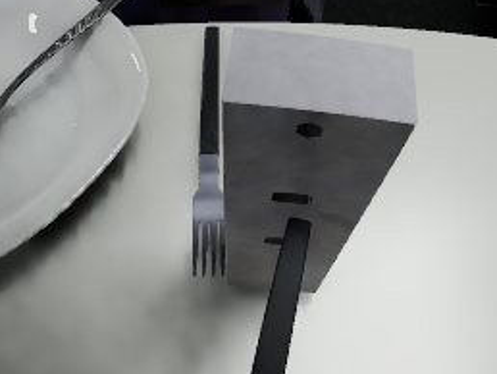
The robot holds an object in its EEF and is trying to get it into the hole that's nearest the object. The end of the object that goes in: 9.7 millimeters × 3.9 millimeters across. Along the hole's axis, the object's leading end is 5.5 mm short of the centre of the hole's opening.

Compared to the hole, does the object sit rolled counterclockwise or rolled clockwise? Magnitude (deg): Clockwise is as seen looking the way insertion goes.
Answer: Can't tell exactly from this view: probably between 22° clockwise and 12° counterclockwise. I'd look again from closer, or from another side.
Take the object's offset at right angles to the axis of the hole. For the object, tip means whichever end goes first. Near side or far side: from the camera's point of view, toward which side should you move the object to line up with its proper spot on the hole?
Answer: Near side
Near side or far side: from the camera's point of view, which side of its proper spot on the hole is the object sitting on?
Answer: Far side
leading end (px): (300, 219)
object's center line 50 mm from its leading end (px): (271, 355)
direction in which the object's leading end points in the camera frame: [0.19, -0.90, 0.39]
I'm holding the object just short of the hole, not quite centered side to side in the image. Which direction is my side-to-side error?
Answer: Rightward.
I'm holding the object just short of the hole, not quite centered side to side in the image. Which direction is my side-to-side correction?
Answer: Leftward.
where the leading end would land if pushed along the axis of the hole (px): (301, 205)
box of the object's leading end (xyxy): [288, 215, 312, 223]
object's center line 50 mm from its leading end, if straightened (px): (291, 360)
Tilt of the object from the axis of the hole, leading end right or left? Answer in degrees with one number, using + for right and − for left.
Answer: 8
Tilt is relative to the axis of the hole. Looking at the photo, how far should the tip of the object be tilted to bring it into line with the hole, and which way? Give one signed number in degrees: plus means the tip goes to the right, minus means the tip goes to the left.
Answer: -8°
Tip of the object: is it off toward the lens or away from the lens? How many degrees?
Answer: Away from the lens, 4°
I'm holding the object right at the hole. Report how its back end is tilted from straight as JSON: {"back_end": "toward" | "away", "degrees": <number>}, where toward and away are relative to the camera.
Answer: {"back_end": "toward", "degrees": 4}
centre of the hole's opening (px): (292, 198)
